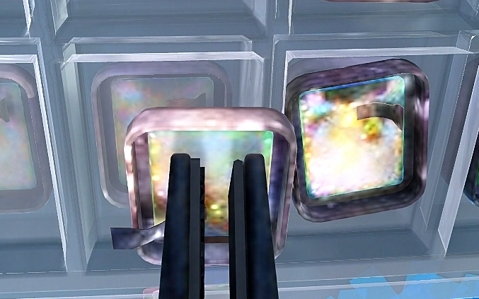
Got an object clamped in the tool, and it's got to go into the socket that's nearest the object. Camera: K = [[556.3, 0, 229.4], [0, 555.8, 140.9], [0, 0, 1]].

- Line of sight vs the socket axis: 32°
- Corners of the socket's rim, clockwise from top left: (56, 61), (266, 59), (254, 266), (84, 274)
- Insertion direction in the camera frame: [-0.09, -0.47, 0.88]
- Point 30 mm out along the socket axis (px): (166, 247)
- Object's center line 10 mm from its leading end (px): (210, 205)
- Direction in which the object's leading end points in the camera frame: [-0.04, -0.60, 0.80]
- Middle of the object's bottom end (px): (210, 178)
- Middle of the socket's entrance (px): (167, 176)
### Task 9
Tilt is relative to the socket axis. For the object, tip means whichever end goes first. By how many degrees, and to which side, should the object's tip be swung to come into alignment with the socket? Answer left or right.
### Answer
3 degrees, left
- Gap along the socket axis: 0.64 cm
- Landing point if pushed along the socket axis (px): (208, 165)
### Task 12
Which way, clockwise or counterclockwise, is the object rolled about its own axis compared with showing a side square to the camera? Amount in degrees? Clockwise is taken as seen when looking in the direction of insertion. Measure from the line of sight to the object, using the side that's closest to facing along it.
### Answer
Clockwise, 1°
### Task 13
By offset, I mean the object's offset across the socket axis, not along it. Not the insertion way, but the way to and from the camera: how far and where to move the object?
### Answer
2.5 mm farther from the camera
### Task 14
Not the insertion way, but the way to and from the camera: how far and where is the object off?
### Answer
2.5 mm too close to the camera
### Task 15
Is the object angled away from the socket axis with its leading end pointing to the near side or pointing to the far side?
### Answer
Near side
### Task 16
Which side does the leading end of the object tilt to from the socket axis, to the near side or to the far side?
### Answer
Near side
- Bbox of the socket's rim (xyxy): [56, 59, 266, 274]
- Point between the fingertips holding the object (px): (216, 176)
